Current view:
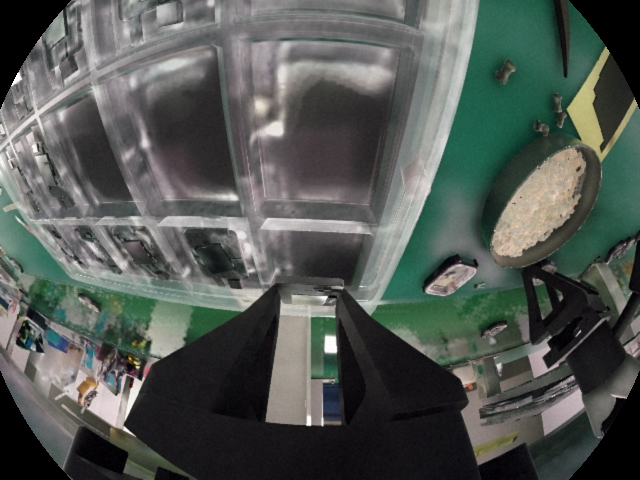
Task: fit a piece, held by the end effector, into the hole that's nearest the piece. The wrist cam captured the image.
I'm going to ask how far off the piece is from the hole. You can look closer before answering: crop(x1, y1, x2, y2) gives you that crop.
crop(190, 170, 390, 370)
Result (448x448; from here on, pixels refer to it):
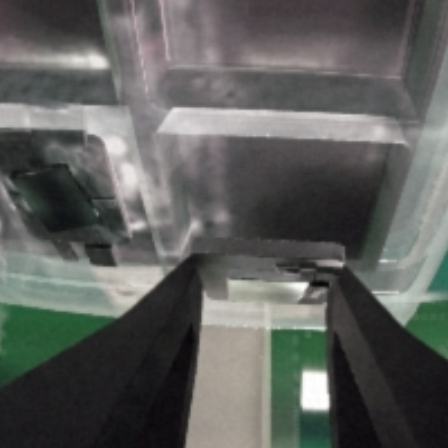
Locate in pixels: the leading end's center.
(266, 269)
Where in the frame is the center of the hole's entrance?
(279, 242)
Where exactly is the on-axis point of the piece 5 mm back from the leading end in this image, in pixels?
(265, 291)
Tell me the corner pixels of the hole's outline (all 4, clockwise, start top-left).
(157, 134), (413, 145), (358, 310), (191, 304)
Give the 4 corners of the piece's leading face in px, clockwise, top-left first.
(188, 234), (346, 242), (324, 292), (208, 287)
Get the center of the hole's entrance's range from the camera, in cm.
11.7 cm
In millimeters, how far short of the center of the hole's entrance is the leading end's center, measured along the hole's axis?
5.7 mm
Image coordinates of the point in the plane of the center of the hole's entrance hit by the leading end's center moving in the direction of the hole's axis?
(267, 246)
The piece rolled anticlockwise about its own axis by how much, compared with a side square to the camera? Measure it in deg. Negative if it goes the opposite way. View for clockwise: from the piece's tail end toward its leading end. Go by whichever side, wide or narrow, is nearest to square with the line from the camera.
1
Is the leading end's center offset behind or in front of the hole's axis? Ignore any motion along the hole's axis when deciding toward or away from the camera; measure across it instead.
Behind
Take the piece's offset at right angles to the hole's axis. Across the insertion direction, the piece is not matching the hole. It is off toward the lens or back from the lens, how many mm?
Back from the lens, 1.8 mm.
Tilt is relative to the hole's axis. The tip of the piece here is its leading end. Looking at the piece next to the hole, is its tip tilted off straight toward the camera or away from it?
Its tip is tilted off toward the camera.
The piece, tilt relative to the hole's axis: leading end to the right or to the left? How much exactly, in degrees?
1° right
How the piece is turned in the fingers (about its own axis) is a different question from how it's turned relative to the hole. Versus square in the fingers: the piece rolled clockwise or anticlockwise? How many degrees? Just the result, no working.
1° anticlockwise
